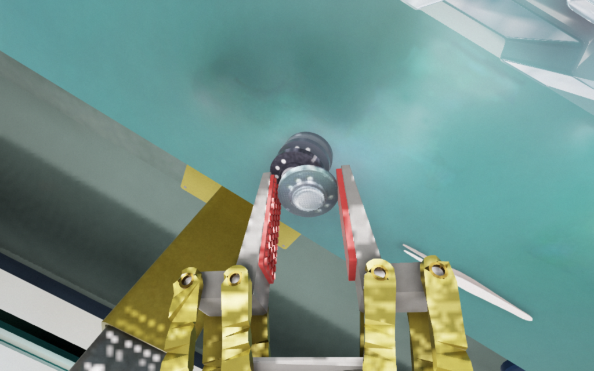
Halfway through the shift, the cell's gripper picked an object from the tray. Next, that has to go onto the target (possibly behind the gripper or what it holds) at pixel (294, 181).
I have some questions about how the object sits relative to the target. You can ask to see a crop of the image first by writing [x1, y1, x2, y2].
[240, 140, 350, 250]
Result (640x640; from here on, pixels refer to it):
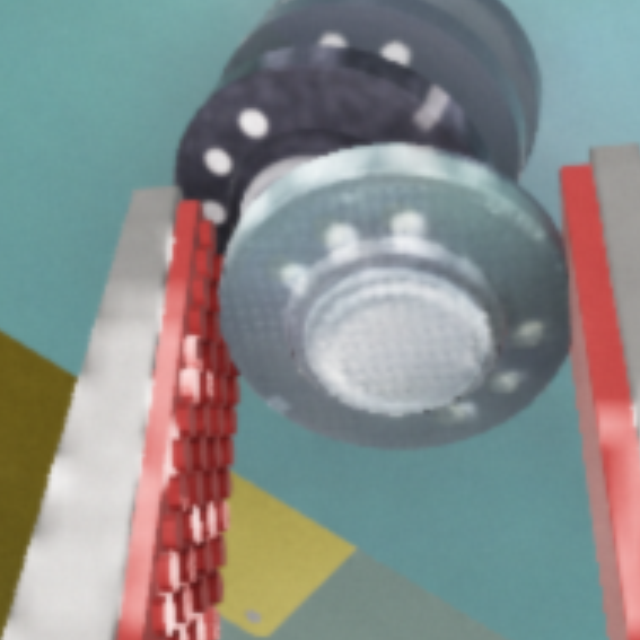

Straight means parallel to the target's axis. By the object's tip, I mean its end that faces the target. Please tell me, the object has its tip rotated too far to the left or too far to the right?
Too far to the left.

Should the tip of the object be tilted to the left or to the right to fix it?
The tip should be tilted to the right.

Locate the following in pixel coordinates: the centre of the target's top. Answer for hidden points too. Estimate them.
(317, 238)

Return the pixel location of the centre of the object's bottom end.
(396, 290)

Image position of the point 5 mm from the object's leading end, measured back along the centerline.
(395, 320)

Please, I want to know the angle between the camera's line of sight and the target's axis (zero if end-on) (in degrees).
37.8

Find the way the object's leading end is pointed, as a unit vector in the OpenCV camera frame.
[0.06, -0.59, 0.80]

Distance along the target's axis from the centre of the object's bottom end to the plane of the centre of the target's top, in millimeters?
3.9 mm

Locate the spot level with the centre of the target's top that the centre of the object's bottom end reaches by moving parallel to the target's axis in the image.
(404, 269)

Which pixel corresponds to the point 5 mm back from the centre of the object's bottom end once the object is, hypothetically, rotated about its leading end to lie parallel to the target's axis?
(385, 319)
